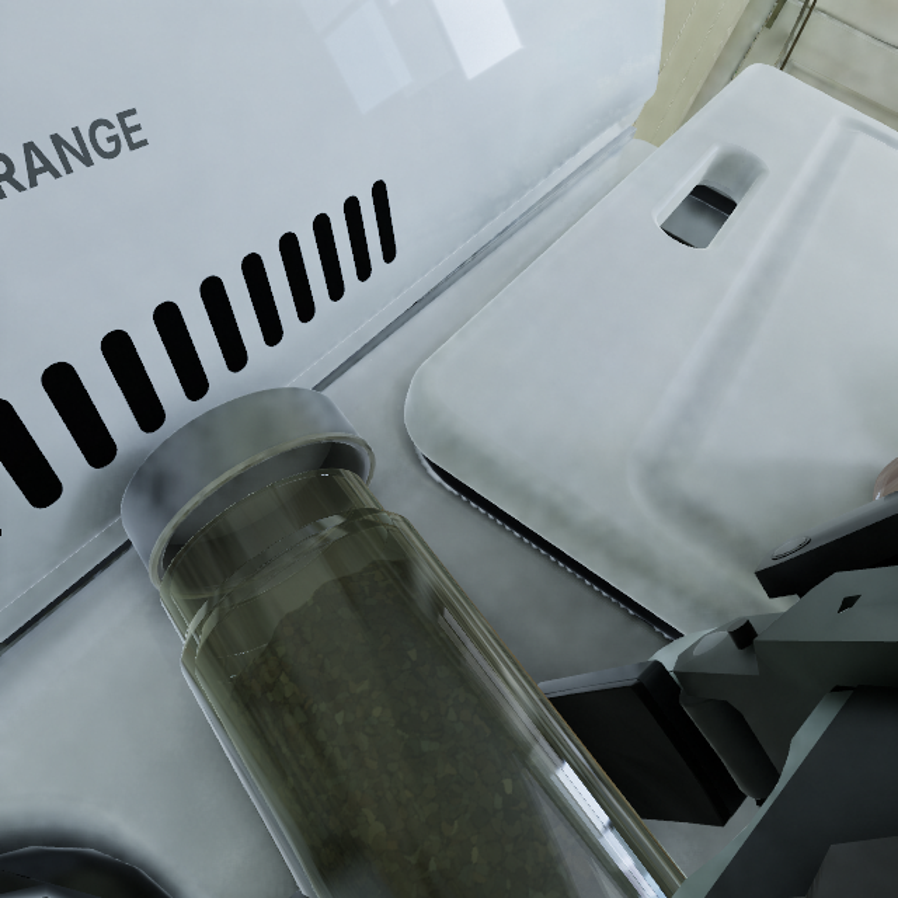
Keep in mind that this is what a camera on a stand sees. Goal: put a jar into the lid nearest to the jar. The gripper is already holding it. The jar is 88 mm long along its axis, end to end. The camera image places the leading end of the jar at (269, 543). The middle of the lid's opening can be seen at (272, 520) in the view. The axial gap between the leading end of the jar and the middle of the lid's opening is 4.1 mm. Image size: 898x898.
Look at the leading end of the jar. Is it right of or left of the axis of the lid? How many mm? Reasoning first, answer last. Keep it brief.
Leading end at (269, 543), lid at (272, 520)
Gap along the axis ≈ 4.1 mm
Pushed straight in, it lands at (258, 526)
Its miss has a component of 14.8 px left
Scale that way ≈ 5.62 px/mm
Offset = 14.8 / 5.62 = 2.6 mm
=> Left, 2.6 mm

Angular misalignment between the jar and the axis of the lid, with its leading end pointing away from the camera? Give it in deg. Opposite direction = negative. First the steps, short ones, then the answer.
If it were straight, the jar would be seen about 66° from end-on
It's seen about 65° from end-on
Its back end leans 66 - 65 = 1° closer to the camera, so its leading end points farther from the camera
=> 1
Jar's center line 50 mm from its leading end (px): (432, 790)
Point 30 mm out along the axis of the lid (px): (361, 653)
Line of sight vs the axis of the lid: 65°
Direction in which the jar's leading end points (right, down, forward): [-0.60, -0.70, 0.38]
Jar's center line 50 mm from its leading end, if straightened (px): (432, 790)
